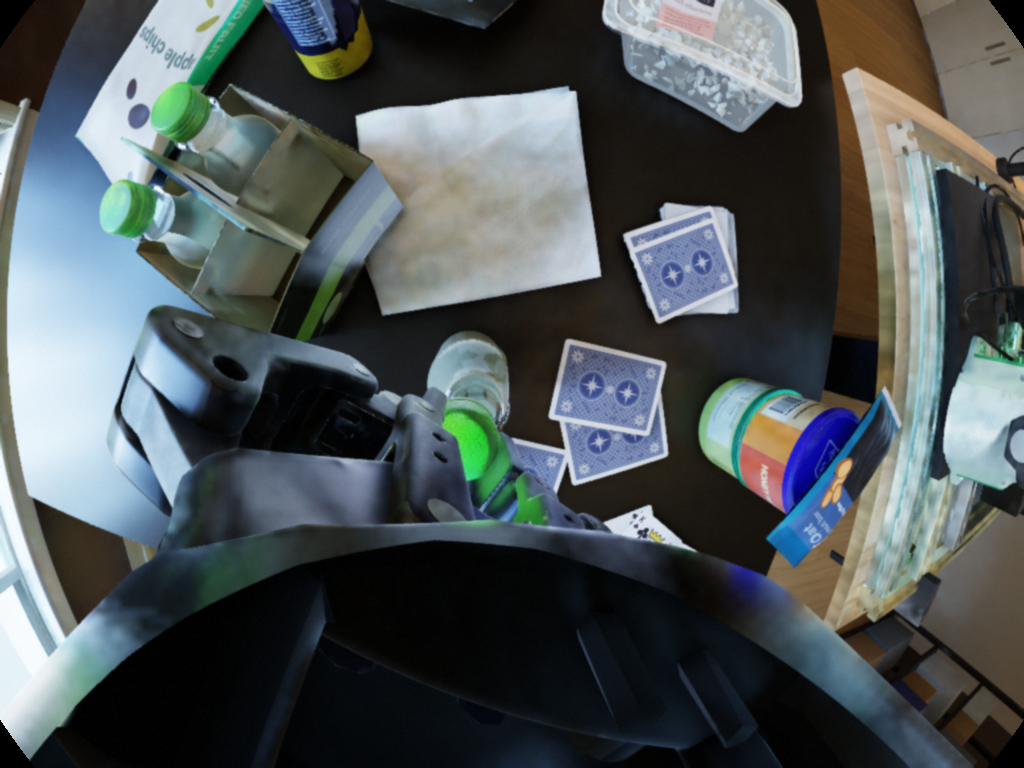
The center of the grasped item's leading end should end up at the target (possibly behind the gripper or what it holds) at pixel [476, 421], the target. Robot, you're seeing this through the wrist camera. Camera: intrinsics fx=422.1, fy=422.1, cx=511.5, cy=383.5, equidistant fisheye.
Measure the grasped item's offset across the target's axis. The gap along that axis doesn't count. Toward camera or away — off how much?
2 mm away from the camera.
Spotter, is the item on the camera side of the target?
No
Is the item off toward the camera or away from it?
away
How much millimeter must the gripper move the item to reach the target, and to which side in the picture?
6 mm to the right
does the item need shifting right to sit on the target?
yes
